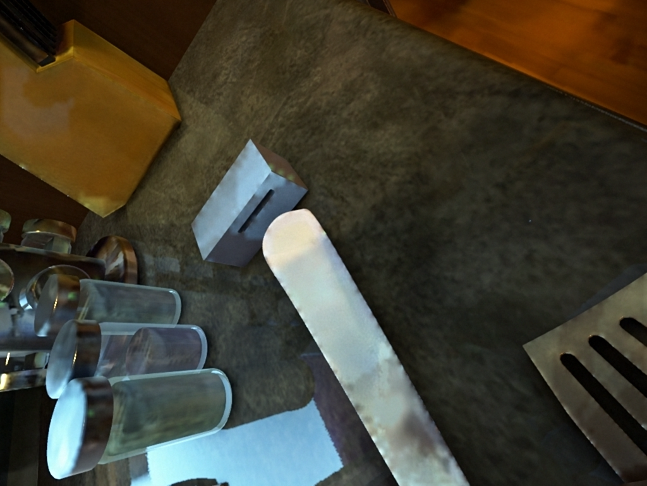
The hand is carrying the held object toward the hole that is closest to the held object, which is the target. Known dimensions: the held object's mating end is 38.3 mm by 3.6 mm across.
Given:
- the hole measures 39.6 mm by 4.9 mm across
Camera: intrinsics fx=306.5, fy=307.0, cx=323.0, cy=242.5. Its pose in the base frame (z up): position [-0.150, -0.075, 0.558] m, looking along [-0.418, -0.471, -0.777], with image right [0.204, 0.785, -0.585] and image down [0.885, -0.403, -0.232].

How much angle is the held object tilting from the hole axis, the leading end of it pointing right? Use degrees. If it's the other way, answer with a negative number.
0
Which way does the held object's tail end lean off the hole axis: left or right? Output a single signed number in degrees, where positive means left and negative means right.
0
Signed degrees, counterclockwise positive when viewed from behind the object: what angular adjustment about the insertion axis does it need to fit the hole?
+21
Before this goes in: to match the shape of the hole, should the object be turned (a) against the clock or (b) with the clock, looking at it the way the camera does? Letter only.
a
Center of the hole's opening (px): [256, 212]
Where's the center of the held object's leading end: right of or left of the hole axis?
Right
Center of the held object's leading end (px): [279, 217]
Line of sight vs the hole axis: 45°
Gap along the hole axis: 18.6 mm
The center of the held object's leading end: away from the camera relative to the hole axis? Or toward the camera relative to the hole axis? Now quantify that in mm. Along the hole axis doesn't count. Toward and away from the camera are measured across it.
Toward, 4.5 mm
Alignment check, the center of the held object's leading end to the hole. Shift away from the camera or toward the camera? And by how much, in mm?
Away, 4.5 mm
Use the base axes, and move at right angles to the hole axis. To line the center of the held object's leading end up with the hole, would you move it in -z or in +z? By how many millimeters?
+z, 1.5 mm
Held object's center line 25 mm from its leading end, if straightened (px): [295, 245]
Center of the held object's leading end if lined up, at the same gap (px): [266, 230]
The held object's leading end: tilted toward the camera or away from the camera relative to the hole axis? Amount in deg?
Away, 1°
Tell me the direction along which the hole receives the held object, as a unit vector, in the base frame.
[-0.94, -0.35, 0.00]
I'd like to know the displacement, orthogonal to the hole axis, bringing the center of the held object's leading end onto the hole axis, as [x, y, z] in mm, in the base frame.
[4.2, -11.3, 1.5]
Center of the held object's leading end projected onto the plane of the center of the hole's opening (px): [268, 199]
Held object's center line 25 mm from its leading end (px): [295, 244]
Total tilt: 1°
